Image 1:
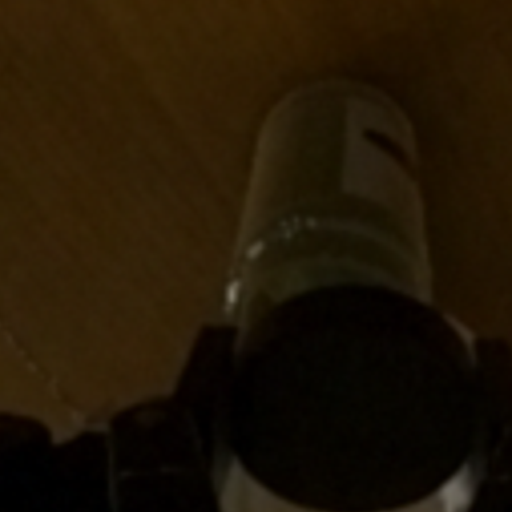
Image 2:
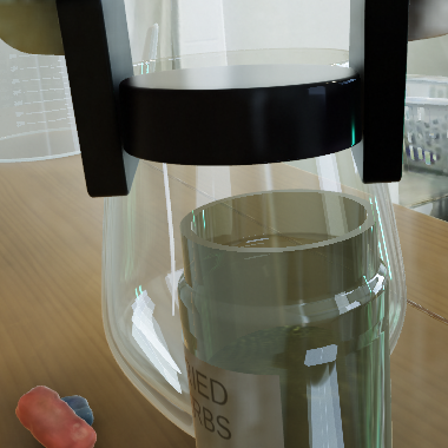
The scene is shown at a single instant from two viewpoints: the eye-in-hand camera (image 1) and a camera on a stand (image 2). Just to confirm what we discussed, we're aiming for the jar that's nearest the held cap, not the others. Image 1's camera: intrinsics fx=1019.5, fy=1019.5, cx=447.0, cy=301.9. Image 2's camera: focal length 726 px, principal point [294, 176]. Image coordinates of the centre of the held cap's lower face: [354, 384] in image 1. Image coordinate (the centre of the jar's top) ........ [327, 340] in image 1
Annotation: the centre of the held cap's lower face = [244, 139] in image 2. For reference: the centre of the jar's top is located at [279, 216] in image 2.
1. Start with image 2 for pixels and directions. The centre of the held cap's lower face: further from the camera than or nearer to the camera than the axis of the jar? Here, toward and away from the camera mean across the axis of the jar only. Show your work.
Image 2: leading end at [244, 139], jar at [279, 216]
Image 1: leading end at [354, 384], jar at [327, 340]
Let g be the gap along the axis, d the offset away from image 2's camera, and s the offset to the right in image 2
s ≈ -5.5 mm
In image 2 it looks 14.7 mm out along the axis: 0.95 g + 0.31 d + 0.01 s = 14.7
In image 1 it looks 7.6 mm out along the axis: 0.58 g + 0.81 d + 0.04 s = 7.6
Solving: g = 16.2 mm, d = -1.9 mm
Final answer: nearer
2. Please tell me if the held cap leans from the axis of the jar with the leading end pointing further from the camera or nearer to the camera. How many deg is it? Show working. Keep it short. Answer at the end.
If it were straight, the held cap would be seen about 78° from end-on
It's seen about 79° from end-on
Its tail end leans 79 - 78 = 1° further from the camera, so its leading end points nearer to the camera
Final answer: nearer, 1°
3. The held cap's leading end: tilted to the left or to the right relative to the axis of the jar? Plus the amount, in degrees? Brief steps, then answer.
Leading end at [244, 139]
10 mm back along its center line: [241, 86]
If it were straight, that would be at [240, 86]
The difference has a component of 1.4 px to the right
At about 5.49 px/mm, that's 1.4 / 5.49 = 0.3 mm
Its tail end leans asin(0.3 / 10) = 2° that way, so its leading end points to the left
Final answer: left, 2°
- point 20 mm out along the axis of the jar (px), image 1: [323, 405]
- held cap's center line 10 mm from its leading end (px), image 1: [352, 420]
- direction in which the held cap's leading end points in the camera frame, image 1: [-0.04, -0.57, 0.82]
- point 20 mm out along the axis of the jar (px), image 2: [272, 115]
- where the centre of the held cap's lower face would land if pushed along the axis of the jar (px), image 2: [250, 221]
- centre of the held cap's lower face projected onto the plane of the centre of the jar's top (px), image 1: [355, 333]
